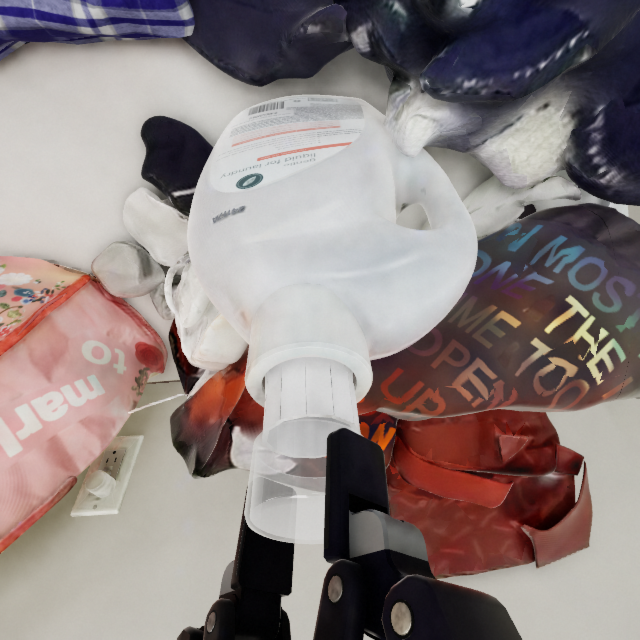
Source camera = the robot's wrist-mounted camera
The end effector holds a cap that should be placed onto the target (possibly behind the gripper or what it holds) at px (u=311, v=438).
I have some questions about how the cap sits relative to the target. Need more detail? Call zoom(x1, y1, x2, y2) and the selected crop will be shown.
zoom(200, 390, 390, 580)
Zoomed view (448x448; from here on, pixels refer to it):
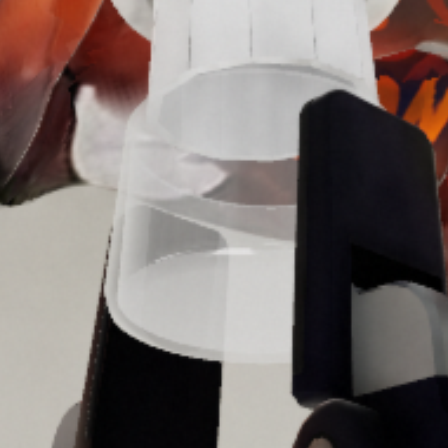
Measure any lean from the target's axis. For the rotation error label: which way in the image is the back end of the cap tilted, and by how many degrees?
Left, 3.7°
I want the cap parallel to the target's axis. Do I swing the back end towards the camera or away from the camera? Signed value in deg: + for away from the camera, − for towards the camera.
4.9
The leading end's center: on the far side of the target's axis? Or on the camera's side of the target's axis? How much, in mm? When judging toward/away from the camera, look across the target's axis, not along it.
Far side, 0.5 mm
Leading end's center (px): [263, 145]
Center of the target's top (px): [262, 114]
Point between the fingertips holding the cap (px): [256, 161]
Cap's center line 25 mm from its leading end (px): [257, 307]
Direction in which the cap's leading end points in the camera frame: [0.02, -0.66, 0.75]
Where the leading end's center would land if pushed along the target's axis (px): [262, 115]
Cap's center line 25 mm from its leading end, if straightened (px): [268, 311]
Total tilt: 6.1°
